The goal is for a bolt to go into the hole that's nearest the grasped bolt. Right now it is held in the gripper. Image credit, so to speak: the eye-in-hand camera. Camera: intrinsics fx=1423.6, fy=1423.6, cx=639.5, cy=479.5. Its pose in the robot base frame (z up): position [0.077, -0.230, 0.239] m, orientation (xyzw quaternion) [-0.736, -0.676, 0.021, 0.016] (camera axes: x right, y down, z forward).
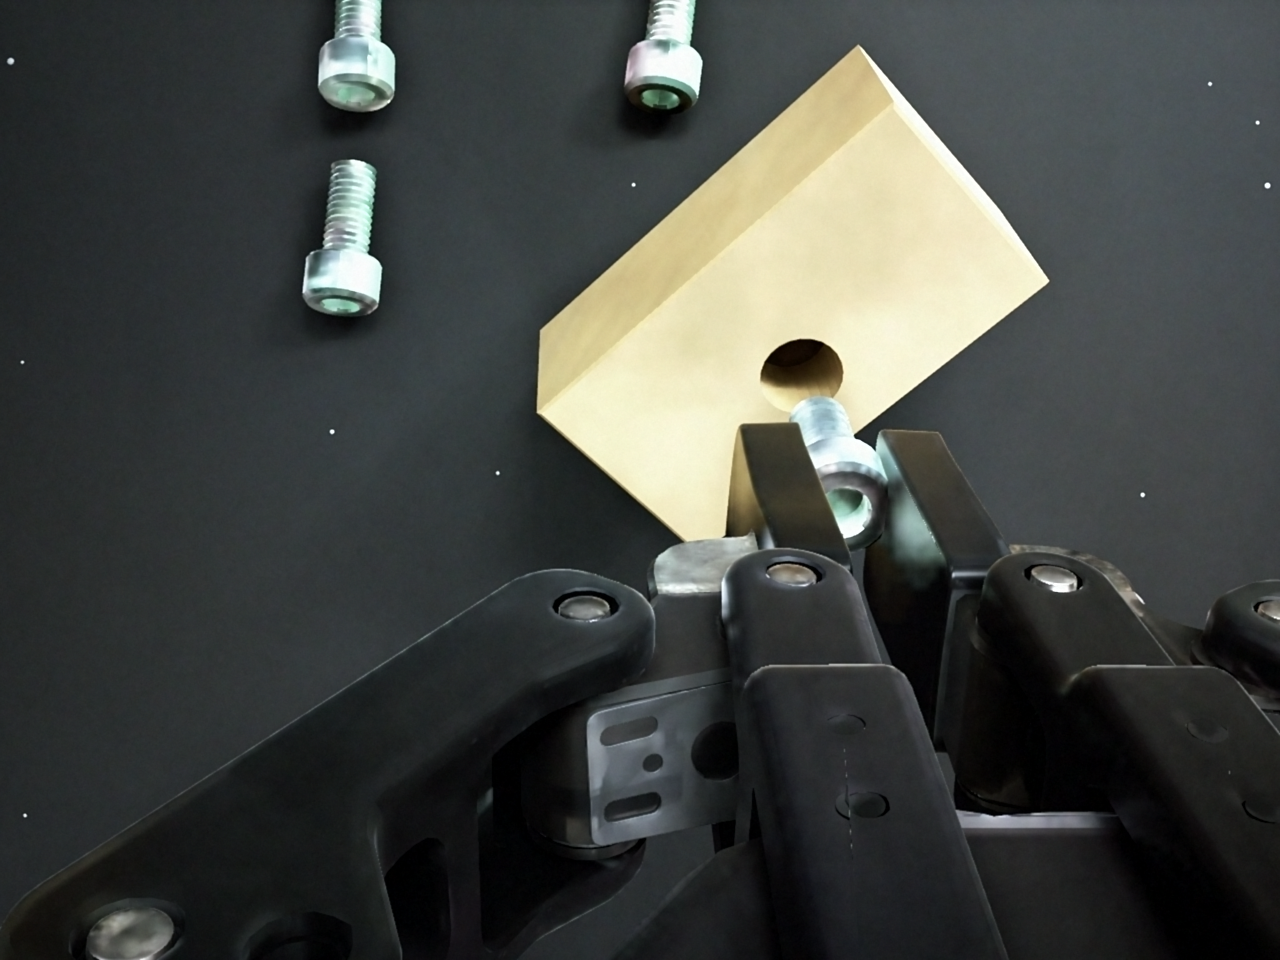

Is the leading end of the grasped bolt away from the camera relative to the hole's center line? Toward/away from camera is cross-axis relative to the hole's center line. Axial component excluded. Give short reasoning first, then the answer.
Leading end at (817, 423), hole at (801, 376)
Gap along the axis ≈ 9.6 mm
Pushed straight in, it lands at (807, 387)
Its miss has a component of 12.6 px away from the camera
Scale that way ≈ 6.52 px/mm
Offset = 12.6 / 6.52 = 1.9 mm
=> Yes

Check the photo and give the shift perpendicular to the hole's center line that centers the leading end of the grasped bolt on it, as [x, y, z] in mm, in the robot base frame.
[-1.5, -0.7, 1.0]

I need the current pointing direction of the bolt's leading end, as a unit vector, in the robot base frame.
[-0.51, 0.03, -0.86]

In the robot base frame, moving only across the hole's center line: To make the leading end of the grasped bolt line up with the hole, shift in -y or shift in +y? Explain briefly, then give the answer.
Move right ≈ -0.3 mm, along [-0.19, 0.97, 0.14]
Move away from the camera ≈ -1.9 mm, along [0.80, 0.24, -0.55]
y: -0.3 × 0.97 + -1.9 × 0.24 = -0.7 mm
=> -y

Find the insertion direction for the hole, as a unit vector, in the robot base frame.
[-0.57, 0.00, -0.82]

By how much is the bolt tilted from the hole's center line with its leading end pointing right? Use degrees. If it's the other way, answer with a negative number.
0

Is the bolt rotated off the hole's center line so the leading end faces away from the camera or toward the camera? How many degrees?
5° away

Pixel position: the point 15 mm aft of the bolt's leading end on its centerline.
(832, 476)

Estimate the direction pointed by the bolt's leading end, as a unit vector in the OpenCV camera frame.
[-0.01, -0.46, 0.89]

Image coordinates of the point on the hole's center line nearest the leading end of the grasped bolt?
(812, 411)
